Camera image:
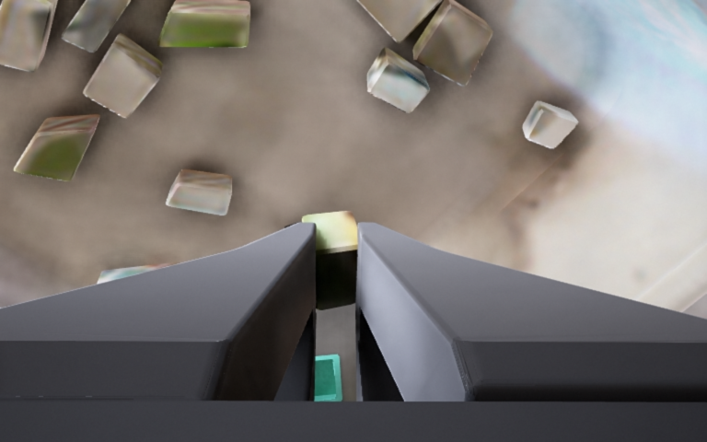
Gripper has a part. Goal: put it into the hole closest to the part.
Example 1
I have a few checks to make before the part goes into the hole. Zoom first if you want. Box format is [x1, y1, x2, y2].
[160, 92, 510, 442]
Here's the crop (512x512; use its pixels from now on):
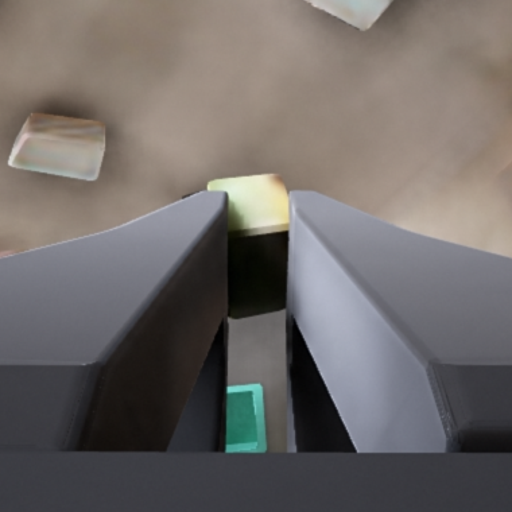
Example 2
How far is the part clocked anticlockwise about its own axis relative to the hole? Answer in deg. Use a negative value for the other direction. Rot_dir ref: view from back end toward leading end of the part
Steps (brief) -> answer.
Across its leading end, its midline runs from (220, 293) to (281, 283)
Matched to the hole, that would run from (219, 290) to (281, 287)
So it's rolled about 9° anticlockwise
Final answer: +9
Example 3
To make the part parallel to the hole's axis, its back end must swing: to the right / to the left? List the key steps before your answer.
Leading end at (250, 288)
10 mm back along its center line: (250, 220)
If it were straight, that would be at (240, 208)
The difference has a component of 8.3 px to the right
At about 10.31 px/mm, that's 8.3 / 10.31 = 0.8 mm
Its back end leans asin(0.8 / 10) = 5° that way, so its leading end points to the left
Final answer: Left
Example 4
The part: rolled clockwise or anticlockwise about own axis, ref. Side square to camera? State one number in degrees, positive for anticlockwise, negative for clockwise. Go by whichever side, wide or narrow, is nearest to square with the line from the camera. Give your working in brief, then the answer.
Across its leading end, its midline runs from (220, 293) to (281, 283)
Square to the camera, that would run from (219, 288) to (281, 288)
So it's rolled about 12° anticlockwise
Final answer: +12
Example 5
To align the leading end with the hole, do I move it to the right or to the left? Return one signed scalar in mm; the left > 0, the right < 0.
+5.2
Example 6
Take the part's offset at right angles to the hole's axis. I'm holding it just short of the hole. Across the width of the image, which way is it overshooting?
To the right.
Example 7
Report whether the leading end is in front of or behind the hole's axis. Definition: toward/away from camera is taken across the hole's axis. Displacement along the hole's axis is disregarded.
Behind
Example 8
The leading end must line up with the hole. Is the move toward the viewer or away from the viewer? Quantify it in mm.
5.5 mm toward
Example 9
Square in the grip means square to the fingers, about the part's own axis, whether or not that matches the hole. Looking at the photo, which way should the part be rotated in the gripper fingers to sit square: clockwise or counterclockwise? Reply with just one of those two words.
clockwise
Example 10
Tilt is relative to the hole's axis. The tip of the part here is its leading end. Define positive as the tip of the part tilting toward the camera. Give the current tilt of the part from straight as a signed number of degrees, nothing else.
-11
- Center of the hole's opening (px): (218, 422)
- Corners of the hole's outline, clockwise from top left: (180, 397), (254, 389), (258, 449), (180, 457)
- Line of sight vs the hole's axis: 46°
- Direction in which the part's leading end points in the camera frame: [-0.02, 0.71, 0.70]
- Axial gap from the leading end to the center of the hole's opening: 12.5 mm
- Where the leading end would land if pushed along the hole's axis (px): (262, 379)
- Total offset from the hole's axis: 7.6 mm
